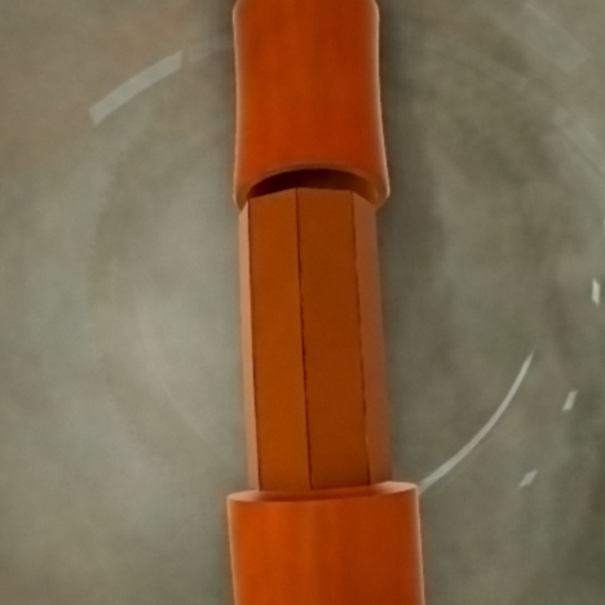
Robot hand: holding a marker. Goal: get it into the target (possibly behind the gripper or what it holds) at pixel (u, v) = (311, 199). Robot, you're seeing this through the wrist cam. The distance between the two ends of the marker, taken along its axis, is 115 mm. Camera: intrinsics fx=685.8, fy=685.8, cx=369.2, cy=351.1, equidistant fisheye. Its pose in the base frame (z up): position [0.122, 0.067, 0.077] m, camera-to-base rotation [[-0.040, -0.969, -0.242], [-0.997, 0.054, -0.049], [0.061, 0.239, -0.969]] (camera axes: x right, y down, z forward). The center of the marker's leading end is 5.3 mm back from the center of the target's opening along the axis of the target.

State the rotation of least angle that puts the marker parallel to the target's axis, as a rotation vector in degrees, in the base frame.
[0, 6, 0]

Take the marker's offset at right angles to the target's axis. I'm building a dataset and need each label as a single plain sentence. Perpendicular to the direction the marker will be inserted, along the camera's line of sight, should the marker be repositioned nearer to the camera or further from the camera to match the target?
It should be repositioned further from the camera.

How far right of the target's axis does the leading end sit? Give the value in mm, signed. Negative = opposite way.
-0.6

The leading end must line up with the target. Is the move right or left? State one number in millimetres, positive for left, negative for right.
-0.6

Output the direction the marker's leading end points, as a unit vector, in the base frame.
[0.94, 0.00, -0.35]

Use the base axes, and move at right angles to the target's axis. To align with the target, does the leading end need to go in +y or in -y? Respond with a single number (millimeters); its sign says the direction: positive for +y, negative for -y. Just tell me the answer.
-0.4

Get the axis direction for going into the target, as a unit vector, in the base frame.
[0.90, 0.00, -0.45]

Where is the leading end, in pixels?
(306, 210)

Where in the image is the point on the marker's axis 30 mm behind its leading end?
(323, 522)

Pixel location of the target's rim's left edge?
(245, 202)

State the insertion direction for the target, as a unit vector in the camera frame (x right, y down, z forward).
[-0.06, -0.97, 0.22]

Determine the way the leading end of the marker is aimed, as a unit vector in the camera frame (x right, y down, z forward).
[-0.06, -0.99, 0.11]

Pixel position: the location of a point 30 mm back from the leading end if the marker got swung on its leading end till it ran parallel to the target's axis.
(321, 524)

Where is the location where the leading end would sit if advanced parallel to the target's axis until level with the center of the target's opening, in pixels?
(304, 163)
